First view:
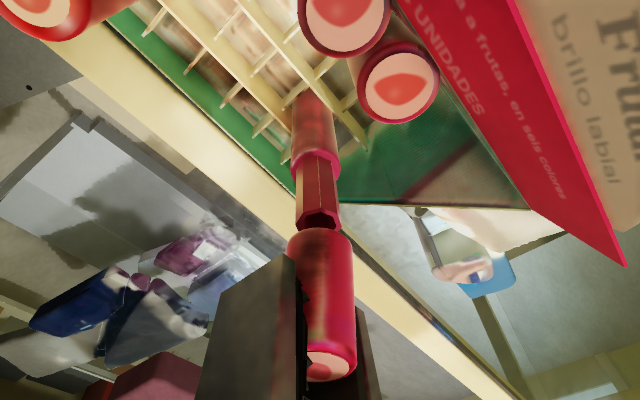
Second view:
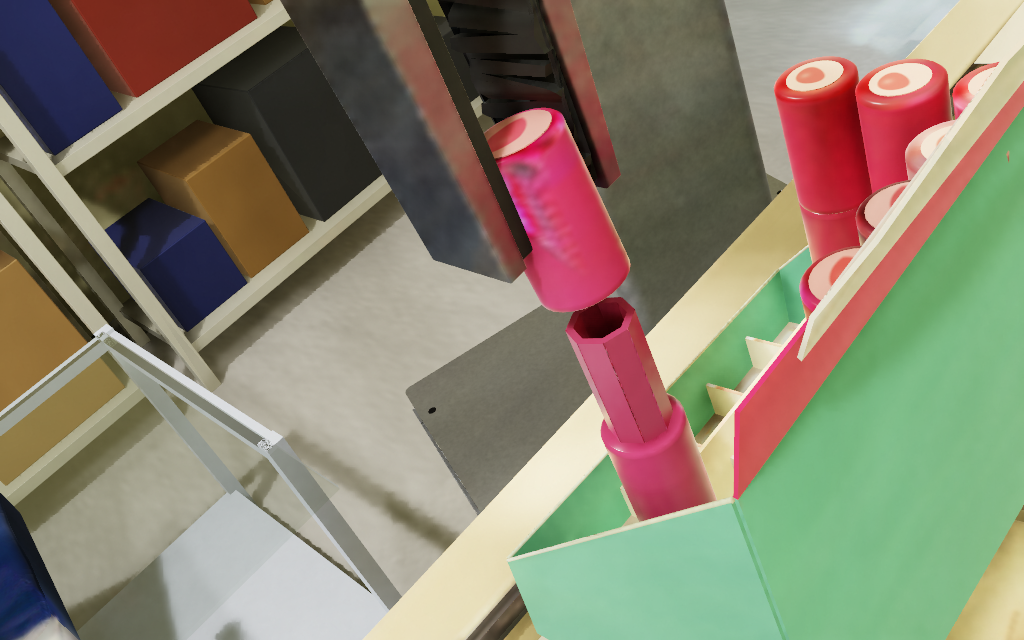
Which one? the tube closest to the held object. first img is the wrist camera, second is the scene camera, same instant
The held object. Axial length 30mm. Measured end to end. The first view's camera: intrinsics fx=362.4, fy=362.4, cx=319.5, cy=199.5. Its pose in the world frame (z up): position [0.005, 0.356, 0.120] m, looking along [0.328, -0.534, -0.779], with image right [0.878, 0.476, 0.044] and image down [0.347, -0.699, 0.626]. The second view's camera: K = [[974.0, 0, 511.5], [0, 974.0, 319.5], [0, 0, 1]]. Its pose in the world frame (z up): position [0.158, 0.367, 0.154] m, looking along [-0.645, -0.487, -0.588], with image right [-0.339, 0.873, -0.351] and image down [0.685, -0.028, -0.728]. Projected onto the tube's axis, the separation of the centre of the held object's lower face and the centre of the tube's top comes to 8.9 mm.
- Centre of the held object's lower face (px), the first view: (319, 248)
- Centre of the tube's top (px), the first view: (318, 225)
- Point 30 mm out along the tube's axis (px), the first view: (324, 321)
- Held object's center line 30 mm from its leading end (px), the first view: (314, 366)
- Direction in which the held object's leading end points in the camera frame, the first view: [0.03, -0.68, 0.73]
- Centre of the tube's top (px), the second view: (599, 320)
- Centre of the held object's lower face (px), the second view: (585, 281)
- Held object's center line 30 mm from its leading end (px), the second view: (511, 135)
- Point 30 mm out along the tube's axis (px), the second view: (543, 183)
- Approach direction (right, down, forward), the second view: [0.35, 0.73, 0.59]
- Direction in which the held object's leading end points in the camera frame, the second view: [0.42, 0.75, 0.52]
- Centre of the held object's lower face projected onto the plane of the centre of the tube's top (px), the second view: (600, 319)
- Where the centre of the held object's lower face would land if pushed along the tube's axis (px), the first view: (318, 225)
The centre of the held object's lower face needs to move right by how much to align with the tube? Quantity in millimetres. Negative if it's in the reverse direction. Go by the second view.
-0.2
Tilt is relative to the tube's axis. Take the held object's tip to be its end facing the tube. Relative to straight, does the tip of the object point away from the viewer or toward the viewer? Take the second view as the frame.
toward
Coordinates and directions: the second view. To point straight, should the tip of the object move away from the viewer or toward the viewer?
away
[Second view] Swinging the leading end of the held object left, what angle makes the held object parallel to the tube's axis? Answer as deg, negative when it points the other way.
4
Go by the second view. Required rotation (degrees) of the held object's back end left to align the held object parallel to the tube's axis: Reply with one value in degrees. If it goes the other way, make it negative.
-4
